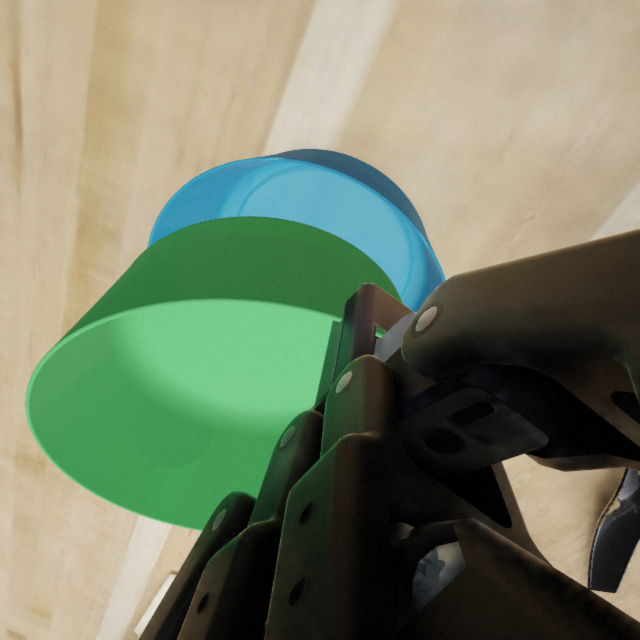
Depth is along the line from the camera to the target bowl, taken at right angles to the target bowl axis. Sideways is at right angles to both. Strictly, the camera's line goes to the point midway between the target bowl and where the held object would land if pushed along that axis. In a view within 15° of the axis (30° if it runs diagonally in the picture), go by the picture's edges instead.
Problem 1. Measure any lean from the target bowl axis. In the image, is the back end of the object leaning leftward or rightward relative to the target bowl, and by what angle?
Rightward, 16°

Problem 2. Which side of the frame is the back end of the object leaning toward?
Right

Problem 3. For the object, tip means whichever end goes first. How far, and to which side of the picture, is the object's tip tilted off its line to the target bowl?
16° to the left

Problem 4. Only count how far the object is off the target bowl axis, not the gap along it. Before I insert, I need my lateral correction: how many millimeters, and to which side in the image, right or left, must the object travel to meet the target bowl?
5.5 mm, right

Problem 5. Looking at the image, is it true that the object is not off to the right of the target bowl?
Yes

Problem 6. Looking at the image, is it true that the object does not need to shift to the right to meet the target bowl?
No

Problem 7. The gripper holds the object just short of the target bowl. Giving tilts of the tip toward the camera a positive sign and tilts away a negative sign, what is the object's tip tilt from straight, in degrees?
+4°

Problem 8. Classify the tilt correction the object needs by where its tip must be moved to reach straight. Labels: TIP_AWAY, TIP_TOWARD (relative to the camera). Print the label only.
TIP_AWAY

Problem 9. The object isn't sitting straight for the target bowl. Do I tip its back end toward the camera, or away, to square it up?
Toward

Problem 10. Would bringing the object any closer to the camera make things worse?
Yes

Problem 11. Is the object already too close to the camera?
Yes
